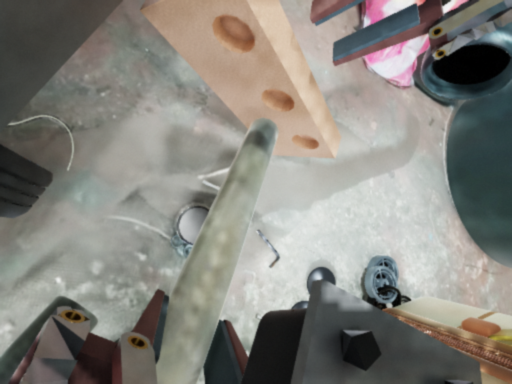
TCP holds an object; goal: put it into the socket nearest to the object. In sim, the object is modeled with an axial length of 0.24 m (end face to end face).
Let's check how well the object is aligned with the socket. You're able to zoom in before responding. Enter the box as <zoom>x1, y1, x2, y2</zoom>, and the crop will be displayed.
<zoom>180, 70, 360, 250</zoom>
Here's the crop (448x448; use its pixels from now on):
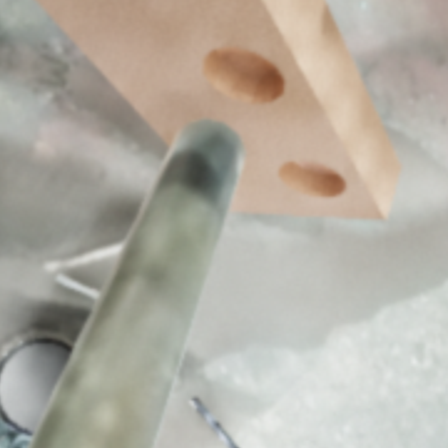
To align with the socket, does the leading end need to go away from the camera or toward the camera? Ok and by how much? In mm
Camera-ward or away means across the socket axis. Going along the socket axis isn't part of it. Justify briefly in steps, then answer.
Leading end at [211, 148], socket at [242, 77]
Gap along the axis ≈ 32.3 mm
Pushed straight in, it lands at [236, 77]
Its miss has a component of 2.7 px away from the camera
Scale that way ≈ 1.49 px/mm
Offset = 2.7 / 1.49 = 1.8 mm
Answer: Toward, 1.8 mm
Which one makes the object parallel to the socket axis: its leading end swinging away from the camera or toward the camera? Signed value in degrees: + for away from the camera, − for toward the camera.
-27
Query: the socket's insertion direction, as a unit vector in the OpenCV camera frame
[0.32, -0.92, 0.25]
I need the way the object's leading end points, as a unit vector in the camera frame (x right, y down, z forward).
[0.26, -0.71, 0.66]
